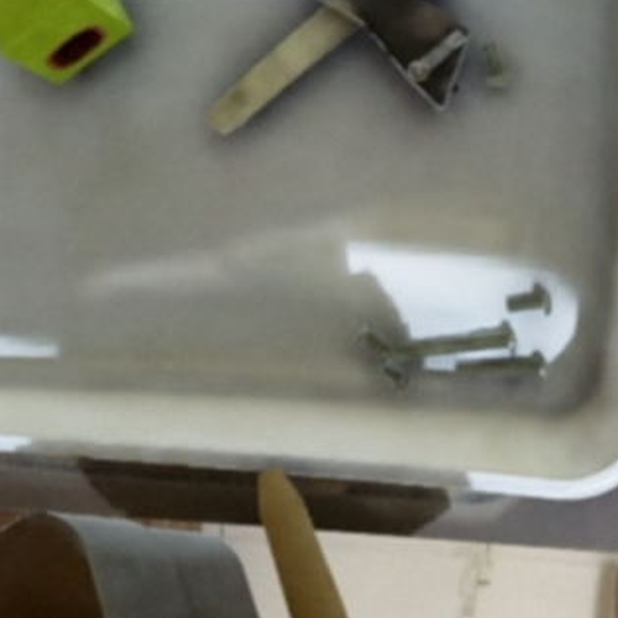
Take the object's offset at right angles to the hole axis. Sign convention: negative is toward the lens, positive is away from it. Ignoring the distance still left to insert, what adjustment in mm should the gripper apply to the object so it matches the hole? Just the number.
-4
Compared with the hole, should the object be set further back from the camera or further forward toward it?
Further forward
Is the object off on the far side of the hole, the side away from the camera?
Yes
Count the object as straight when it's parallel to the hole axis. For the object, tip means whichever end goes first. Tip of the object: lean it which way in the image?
Left
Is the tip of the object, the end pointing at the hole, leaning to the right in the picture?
Yes
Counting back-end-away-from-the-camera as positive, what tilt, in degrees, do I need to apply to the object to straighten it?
15 degrees
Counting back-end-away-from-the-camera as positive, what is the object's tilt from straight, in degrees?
-15 degrees
